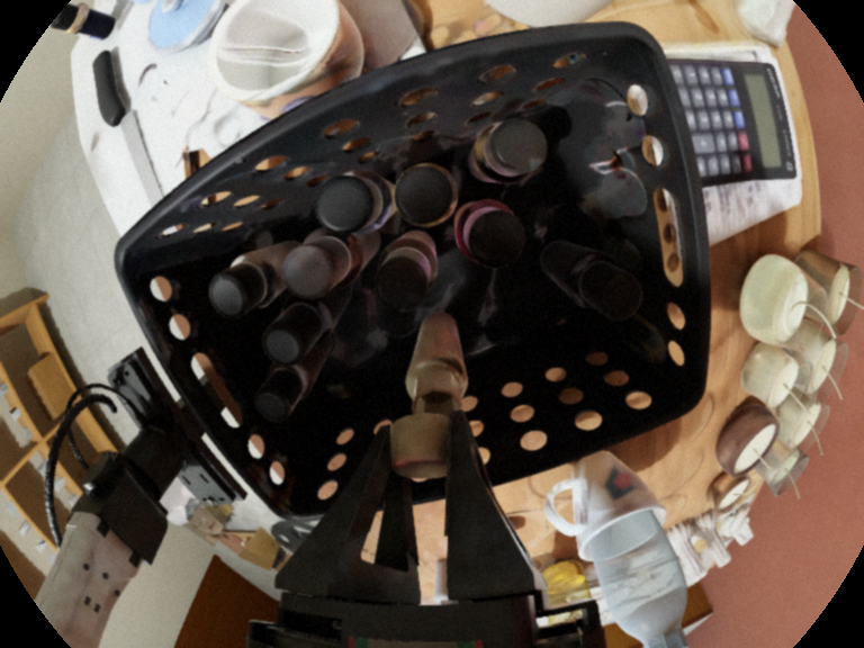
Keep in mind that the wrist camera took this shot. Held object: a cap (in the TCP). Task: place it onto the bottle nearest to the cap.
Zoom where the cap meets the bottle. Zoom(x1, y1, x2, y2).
zoom(370, 390, 530, 550)
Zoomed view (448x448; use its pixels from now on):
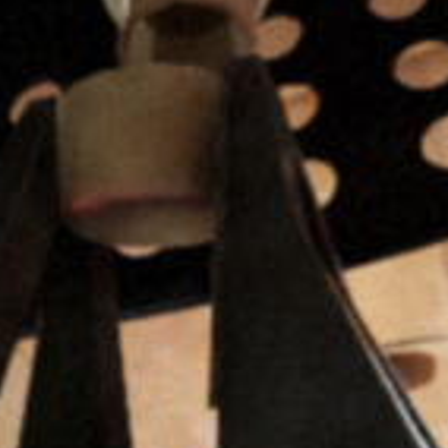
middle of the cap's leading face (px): (149, 100)
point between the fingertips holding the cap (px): (156, 98)
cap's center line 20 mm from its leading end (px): (155, 228)
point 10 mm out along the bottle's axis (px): (186, 89)
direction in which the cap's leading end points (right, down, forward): [-0.06, -0.73, 0.68]
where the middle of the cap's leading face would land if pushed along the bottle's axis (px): (151, 50)
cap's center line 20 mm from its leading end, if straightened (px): (144, 196)
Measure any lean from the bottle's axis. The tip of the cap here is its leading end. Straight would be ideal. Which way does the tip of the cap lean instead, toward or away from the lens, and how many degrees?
Toward the lens, 24.2°
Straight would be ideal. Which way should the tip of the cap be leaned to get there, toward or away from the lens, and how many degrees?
Away from the lens, 24.2°
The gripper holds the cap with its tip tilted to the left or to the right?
The tip is tilted to the left.
